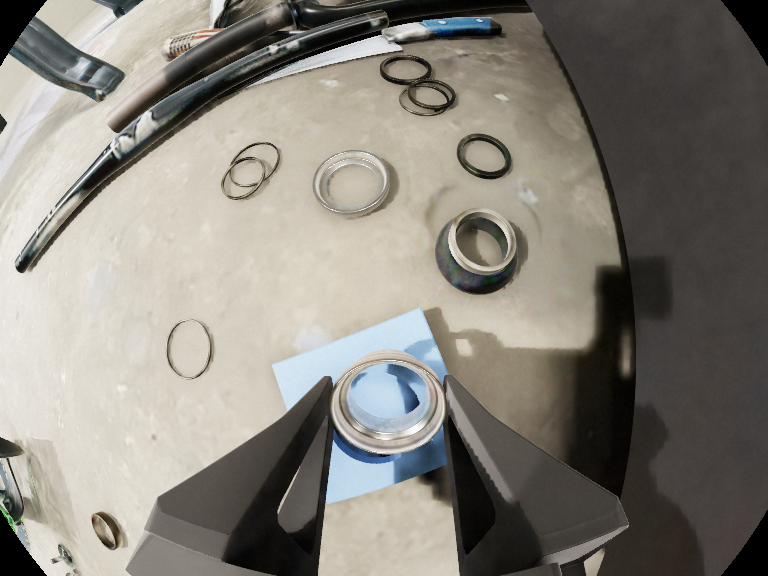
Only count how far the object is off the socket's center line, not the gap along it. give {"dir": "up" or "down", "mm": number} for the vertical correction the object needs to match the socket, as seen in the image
{"dir": "down", "mm": 16}
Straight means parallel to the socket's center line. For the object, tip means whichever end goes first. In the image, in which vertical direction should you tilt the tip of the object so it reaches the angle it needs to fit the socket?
Down
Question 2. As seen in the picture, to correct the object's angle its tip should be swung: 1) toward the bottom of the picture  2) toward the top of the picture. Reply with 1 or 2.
1
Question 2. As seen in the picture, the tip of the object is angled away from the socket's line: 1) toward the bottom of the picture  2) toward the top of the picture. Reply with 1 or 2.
2
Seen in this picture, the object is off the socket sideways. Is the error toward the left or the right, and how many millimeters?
Toward the right, 7 mm
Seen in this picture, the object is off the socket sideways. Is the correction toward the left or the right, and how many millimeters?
Toward the left, 7 mm
